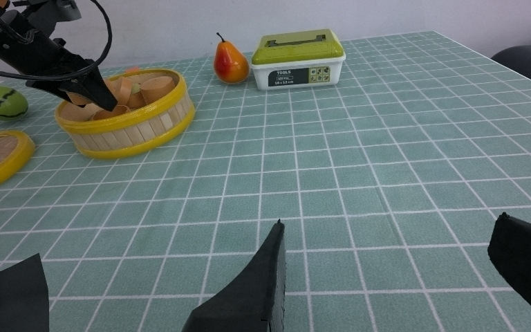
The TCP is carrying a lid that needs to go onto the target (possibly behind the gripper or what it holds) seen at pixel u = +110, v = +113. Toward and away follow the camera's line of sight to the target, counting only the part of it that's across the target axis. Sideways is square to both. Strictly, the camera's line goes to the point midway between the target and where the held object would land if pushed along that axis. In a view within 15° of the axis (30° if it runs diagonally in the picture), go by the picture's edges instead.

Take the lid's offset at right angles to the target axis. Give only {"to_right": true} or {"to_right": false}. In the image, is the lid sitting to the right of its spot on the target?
{"to_right": false}
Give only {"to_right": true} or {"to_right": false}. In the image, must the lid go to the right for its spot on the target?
{"to_right": true}
